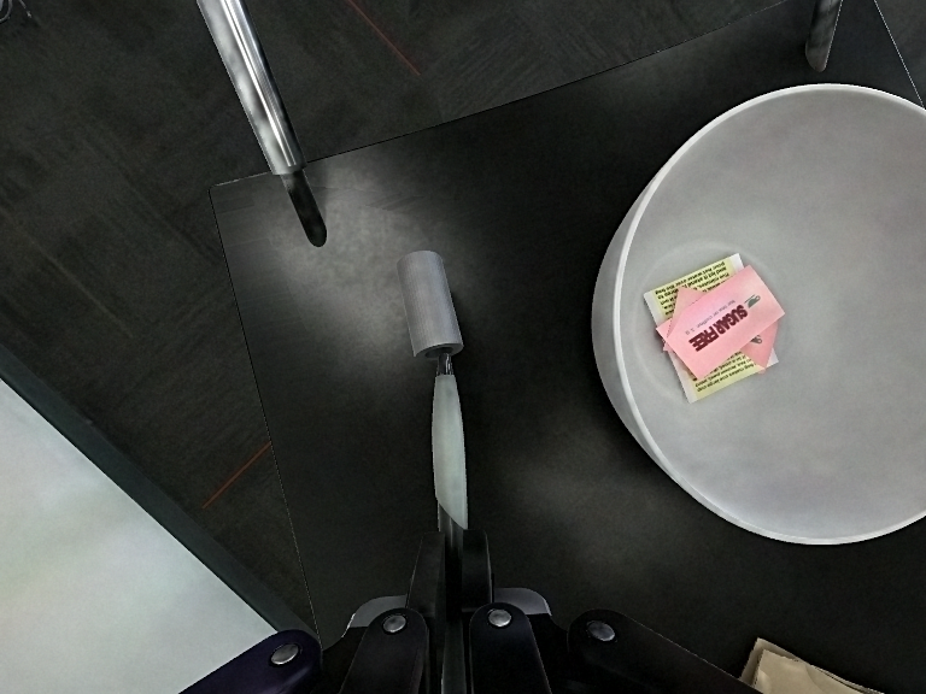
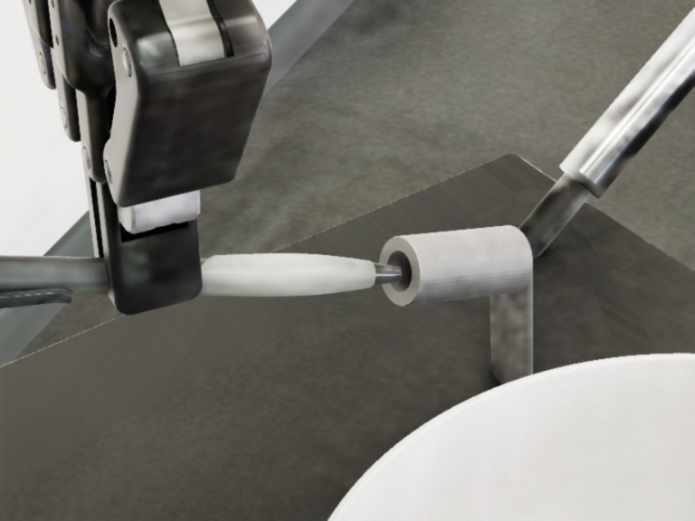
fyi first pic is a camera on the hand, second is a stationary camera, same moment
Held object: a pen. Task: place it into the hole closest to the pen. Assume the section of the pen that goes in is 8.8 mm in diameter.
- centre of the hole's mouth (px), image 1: (439, 352)
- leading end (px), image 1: (444, 354)
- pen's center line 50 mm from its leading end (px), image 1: (451, 502)
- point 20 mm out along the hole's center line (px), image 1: (451, 405)
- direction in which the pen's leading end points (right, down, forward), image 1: [-0.06, -0.95, 0.30]
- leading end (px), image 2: (398, 274)
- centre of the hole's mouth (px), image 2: (399, 271)
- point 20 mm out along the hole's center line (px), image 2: (336, 278)
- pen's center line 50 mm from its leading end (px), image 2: (219, 275)
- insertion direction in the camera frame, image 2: [0.82, -0.09, 0.57]
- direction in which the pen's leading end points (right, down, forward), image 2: [0.90, 0.00, 0.43]
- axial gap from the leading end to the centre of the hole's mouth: 0.1 cm
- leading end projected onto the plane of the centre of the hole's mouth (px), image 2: (402, 273)
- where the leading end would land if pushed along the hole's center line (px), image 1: (443, 351)

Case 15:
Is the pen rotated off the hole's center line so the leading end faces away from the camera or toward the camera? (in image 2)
toward

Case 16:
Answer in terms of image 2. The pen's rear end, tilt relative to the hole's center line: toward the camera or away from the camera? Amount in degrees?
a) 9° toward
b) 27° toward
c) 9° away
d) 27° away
c

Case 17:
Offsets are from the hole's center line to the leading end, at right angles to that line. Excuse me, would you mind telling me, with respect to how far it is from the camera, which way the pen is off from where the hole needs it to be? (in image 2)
Too near the camera

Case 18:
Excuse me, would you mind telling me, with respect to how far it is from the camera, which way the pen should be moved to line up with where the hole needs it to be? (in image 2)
Farther from the camera

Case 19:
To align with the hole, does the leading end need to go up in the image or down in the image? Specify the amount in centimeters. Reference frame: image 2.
up, 0.1 cm

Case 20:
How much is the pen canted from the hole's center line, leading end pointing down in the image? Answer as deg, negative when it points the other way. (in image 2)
5

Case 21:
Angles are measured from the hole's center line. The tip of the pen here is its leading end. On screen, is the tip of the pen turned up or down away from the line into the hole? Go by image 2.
down

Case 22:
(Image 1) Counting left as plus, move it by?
2 mm

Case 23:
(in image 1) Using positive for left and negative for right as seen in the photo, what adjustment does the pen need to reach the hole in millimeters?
+2 mm

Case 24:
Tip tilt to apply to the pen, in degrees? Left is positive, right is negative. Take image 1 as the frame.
+10°

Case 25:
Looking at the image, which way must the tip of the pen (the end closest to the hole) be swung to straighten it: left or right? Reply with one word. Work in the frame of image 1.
left

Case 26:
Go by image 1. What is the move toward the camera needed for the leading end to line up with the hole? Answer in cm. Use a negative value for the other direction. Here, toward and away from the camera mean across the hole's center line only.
0.0
